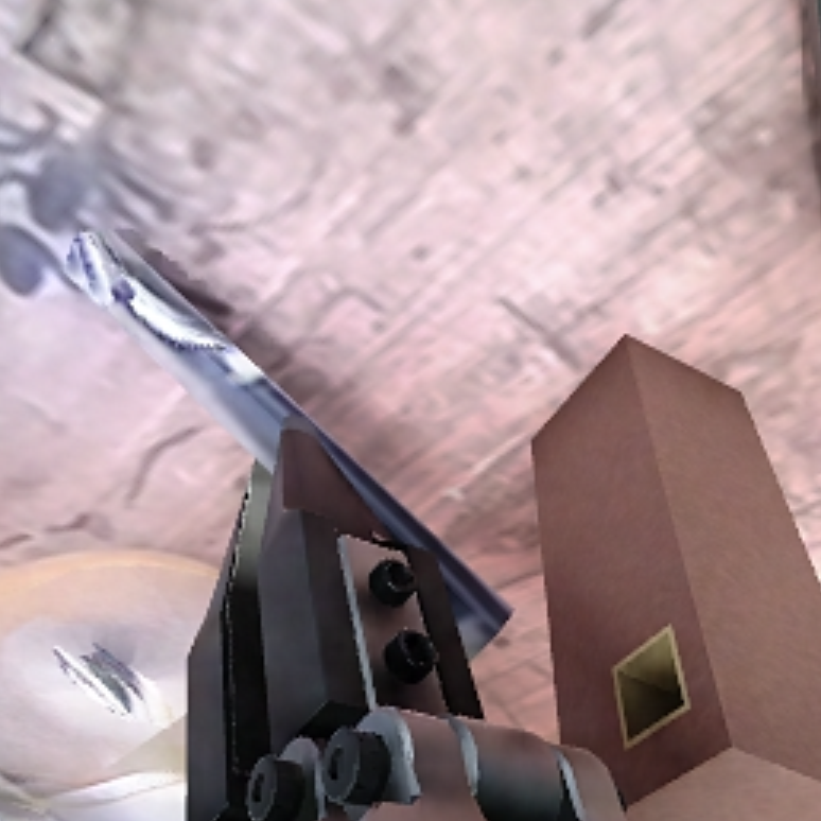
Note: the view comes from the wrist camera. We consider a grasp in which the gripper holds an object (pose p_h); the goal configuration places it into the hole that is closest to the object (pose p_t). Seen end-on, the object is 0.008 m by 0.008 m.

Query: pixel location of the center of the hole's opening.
(648, 686)

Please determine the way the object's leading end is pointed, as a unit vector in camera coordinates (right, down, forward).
[0.72, 0.67, -0.21]

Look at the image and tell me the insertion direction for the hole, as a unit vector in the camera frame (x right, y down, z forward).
[0.89, 0.39, 0.22]

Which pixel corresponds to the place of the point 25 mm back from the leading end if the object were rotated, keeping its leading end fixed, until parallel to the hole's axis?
(345, 579)

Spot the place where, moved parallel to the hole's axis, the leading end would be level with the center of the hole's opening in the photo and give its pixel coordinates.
(580, 672)

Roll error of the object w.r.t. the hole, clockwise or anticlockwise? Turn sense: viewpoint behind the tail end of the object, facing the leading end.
Anticlockwise

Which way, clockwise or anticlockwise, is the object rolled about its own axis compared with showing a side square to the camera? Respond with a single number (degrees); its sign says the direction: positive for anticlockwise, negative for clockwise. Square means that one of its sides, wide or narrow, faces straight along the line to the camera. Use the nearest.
-33.8

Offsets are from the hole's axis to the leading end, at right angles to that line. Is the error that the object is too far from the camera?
Yes

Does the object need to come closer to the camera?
Yes.

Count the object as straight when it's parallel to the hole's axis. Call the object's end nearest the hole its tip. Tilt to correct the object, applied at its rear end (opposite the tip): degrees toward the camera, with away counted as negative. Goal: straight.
22.0°

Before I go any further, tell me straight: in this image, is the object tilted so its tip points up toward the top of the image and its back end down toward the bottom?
No
